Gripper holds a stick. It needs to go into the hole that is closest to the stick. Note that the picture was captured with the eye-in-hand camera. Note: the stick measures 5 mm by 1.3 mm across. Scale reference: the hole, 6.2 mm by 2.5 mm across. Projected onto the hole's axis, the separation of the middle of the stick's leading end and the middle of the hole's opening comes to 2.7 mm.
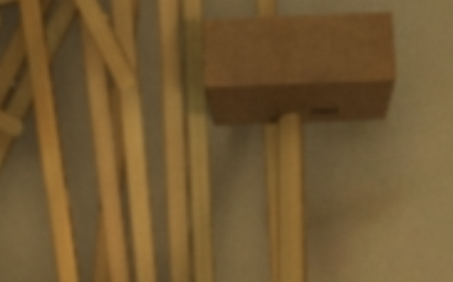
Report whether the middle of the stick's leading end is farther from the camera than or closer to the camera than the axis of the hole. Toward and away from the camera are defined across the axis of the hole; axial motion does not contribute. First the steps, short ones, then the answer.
Leading end at (290, 115), hole at (325, 111)
Gap along the axis ≈ 2.7 mm
Pushed straight in, it lands at (289, 103)
Its miss has a component of 9.4 px closer to the camera
Scale that way ≈ 2.03 px/mm
Offset = 9.4 / 2.03 = 4.6 mm
=> closer
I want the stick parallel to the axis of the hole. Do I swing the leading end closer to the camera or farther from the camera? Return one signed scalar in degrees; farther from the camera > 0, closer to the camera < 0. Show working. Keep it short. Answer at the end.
If it were straight, the stick would be seen about 65° from end-on
It's seen about 40° from end-on
Its tail end leans 65 - 40 = 25° closer to the camera, so its leading end points farther from the camera
=> -25
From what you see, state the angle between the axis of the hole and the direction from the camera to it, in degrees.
65°
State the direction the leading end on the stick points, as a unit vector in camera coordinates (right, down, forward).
[0.01, -0.78, 0.63]
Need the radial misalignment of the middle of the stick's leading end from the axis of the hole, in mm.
8.7 mm
